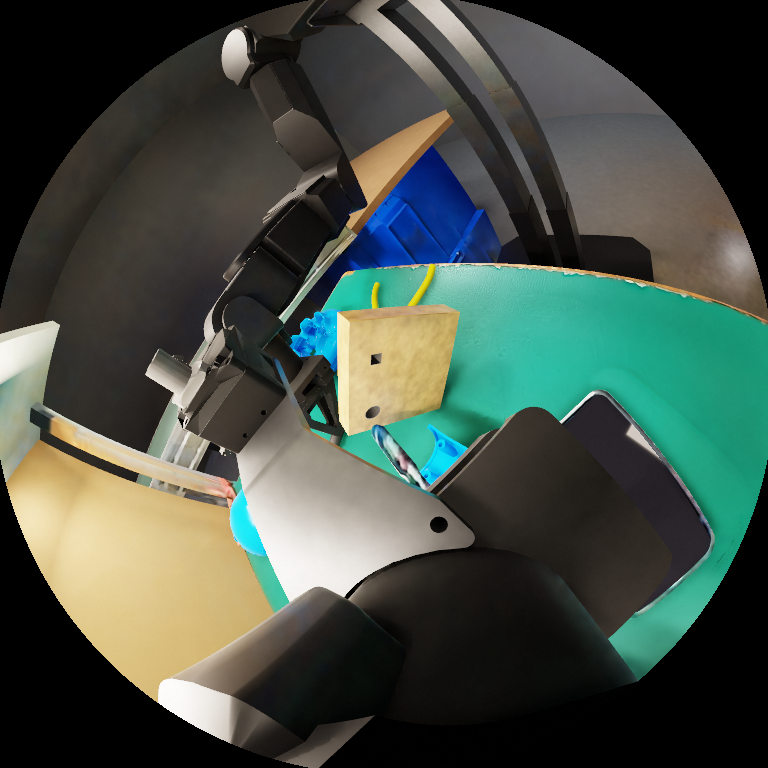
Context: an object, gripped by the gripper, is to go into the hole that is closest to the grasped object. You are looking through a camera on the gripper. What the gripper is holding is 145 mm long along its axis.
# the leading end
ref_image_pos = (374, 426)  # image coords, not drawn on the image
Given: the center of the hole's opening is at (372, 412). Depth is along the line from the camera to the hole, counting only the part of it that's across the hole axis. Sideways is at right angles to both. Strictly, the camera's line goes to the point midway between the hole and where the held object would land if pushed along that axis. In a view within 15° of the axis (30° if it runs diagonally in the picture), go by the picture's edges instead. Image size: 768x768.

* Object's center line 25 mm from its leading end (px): (390, 446)
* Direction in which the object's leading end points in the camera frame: [-0.48, -0.48, 0.73]
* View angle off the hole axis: 46 degrees
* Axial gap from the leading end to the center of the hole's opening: 10.7 mm
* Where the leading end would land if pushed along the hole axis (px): (368, 419)
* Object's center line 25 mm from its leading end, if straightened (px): (389, 447)
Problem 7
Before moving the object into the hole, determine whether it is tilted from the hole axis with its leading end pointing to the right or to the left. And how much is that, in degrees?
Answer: 1 degree left
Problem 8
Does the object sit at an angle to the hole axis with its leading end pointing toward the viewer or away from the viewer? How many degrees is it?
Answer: 0 degrees
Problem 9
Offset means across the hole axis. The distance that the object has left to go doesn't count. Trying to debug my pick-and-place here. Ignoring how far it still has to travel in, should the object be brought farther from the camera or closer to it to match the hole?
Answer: Closer
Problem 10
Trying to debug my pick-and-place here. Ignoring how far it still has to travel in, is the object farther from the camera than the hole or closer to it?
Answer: Farther
